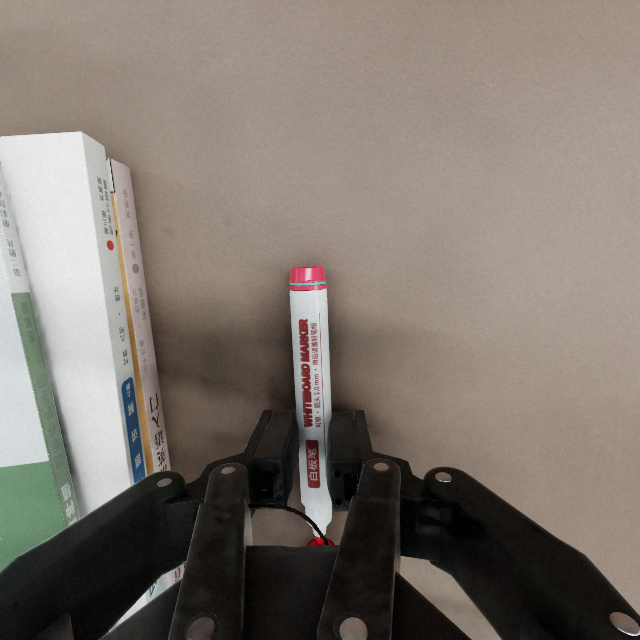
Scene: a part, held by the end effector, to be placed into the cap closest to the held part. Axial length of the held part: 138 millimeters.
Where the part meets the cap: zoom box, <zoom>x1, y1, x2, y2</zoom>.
<zoom>250, 490, 350, 590</zoom>
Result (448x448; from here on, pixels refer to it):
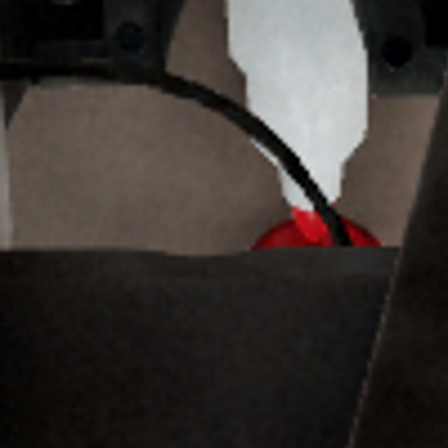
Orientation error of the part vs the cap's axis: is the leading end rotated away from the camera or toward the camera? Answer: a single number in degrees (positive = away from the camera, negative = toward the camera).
1
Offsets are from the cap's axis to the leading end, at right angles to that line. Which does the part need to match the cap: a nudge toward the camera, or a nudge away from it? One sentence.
It needs a nudge toward the camera.
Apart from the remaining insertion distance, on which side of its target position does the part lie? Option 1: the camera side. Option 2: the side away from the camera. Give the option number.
2
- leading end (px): (314, 236)
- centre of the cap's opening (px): (315, 266)
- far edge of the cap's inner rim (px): (313, 220)
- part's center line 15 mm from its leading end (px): (308, 116)
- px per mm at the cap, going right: 9.0
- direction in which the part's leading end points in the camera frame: [0.04, 0.98, 0.17]
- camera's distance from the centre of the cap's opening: 21.7 cm
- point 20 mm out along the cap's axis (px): (307, 104)
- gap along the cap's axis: 2 mm
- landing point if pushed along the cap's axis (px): (314, 255)
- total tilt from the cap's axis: 1°
